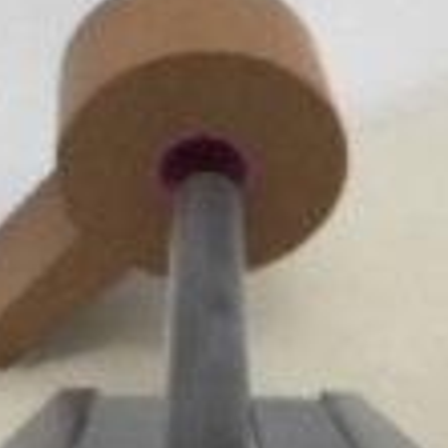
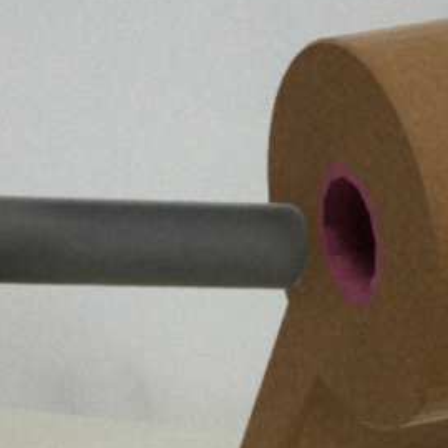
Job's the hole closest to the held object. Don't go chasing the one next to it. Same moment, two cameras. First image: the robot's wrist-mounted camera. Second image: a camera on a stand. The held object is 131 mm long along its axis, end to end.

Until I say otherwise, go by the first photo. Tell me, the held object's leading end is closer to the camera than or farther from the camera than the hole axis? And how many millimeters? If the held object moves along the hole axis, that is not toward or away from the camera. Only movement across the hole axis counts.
farther, 0.2 mm

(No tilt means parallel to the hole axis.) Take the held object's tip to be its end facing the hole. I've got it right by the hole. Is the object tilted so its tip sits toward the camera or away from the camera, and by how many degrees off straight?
Tip away from the camera, 11°

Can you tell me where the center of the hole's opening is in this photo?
(203, 173)

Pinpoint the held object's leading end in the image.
(207, 197)

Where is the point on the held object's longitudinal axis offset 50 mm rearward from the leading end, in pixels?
(207, 346)

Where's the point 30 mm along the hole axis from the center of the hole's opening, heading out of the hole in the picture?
(217, 275)

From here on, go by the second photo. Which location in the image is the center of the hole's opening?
(349, 235)

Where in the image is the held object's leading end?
(297, 247)

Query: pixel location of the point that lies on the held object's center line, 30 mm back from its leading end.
(74, 241)

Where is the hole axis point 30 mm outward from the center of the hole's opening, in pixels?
(135, 275)

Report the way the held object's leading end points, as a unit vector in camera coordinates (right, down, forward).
[0.94, 0.01, 0.33]

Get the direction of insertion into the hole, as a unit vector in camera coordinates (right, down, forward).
[0.91, -0.18, 0.37]

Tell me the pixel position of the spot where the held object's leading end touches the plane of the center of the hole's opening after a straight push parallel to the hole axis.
(349, 237)

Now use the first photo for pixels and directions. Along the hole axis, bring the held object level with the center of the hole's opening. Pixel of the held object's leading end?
(203, 174)

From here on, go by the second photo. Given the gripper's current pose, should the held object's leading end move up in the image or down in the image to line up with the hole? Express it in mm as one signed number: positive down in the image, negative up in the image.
-0.2

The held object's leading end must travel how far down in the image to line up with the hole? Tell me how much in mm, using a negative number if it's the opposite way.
-0.2
